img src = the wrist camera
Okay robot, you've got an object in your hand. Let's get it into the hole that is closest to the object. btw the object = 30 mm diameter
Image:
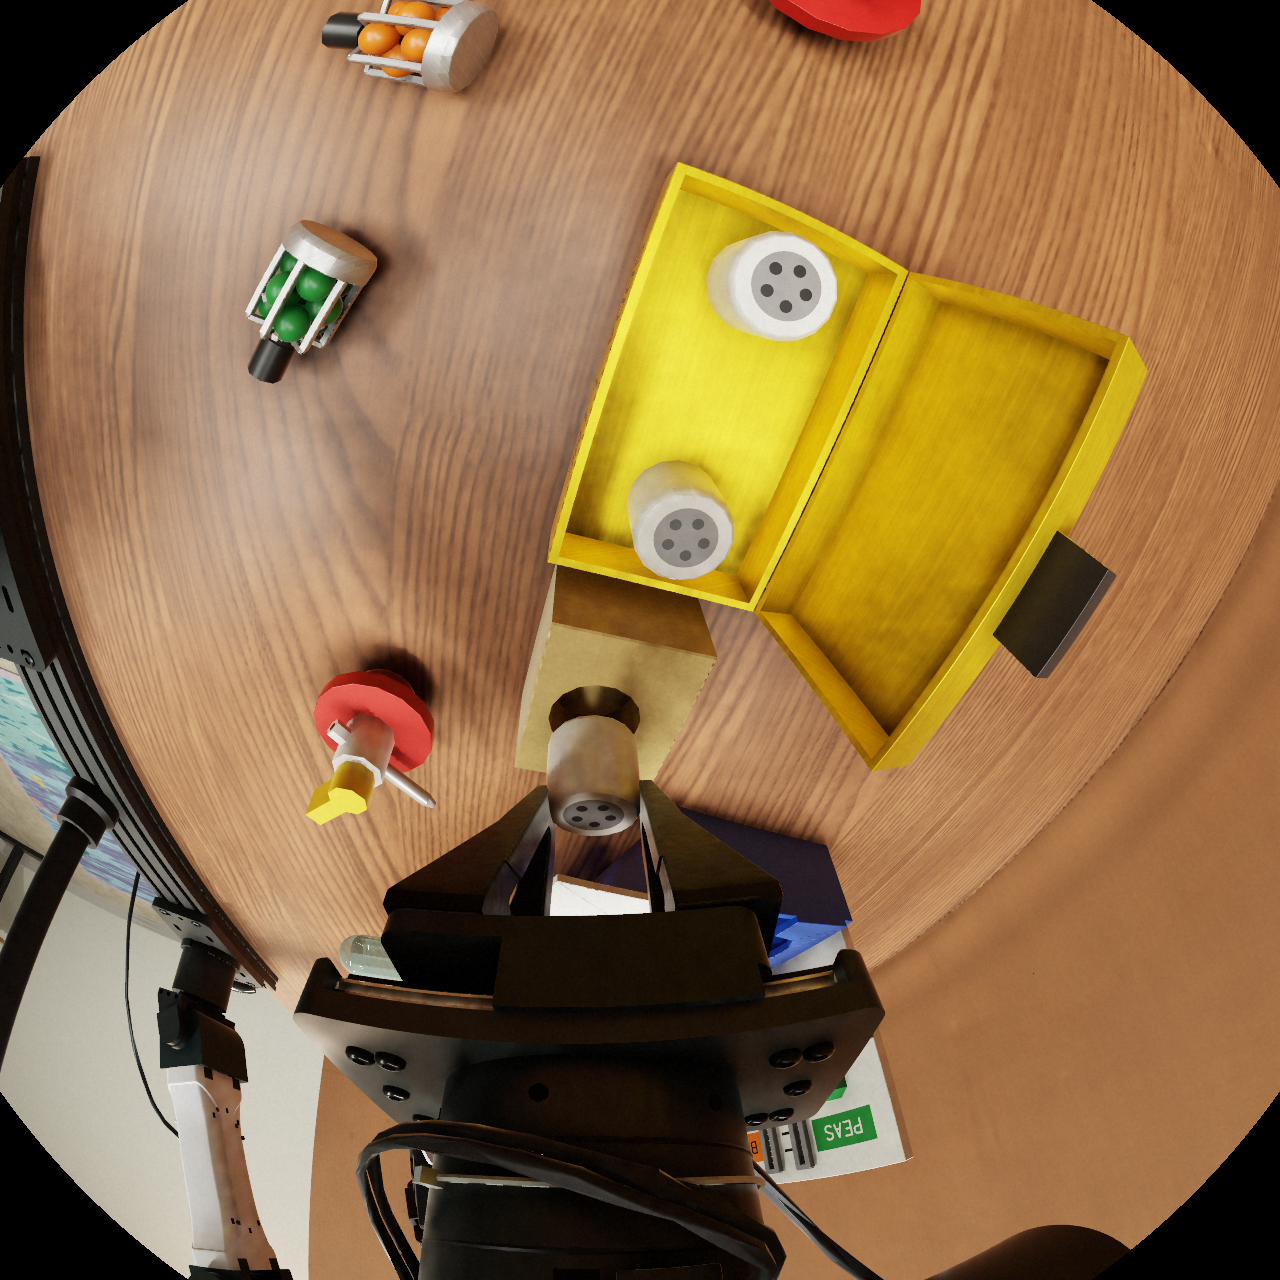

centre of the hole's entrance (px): [594, 719]
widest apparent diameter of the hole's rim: 92 px
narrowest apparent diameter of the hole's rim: 65 px
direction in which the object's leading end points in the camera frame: [-0.06, -0.65, 0.75]
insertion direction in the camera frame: [-0.09, -0.59, 0.80]
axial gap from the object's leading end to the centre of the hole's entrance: 3.1 mm
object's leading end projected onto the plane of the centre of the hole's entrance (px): [592, 734]
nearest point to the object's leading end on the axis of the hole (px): [594, 726]
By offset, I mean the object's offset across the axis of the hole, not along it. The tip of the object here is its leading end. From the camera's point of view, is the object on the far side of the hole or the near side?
The far side
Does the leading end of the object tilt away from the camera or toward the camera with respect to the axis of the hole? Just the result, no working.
toward
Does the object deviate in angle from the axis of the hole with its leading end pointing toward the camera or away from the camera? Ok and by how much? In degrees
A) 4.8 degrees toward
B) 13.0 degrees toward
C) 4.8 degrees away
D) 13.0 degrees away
A
